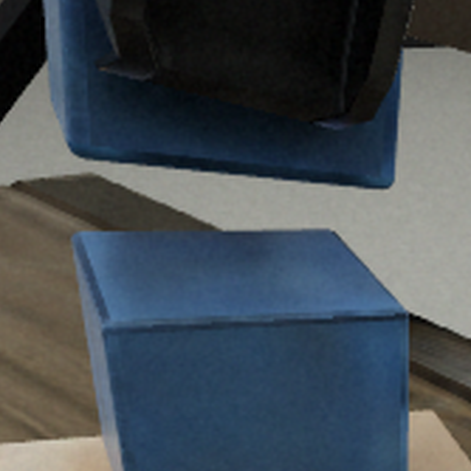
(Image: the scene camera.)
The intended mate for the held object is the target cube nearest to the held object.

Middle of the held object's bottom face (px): (219, 149)
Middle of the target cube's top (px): (235, 269)
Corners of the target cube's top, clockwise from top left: (68, 229), (338, 226), (412, 311), (98, 326)
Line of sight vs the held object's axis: 81°
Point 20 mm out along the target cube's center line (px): (219, 72)
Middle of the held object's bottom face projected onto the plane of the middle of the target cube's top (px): (228, 252)
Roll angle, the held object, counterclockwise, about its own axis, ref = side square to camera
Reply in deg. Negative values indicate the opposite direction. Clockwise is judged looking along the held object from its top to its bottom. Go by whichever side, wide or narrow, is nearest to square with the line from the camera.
8
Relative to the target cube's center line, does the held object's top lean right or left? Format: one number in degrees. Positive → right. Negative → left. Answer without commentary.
5
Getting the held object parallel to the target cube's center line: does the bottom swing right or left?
Right
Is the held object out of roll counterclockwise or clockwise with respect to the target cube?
Clockwise
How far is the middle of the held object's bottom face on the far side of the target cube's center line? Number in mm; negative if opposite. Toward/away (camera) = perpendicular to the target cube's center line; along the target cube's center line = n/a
6
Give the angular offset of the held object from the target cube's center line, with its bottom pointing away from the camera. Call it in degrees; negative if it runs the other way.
-4
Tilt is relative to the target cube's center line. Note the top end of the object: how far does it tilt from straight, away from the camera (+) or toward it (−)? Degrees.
4°
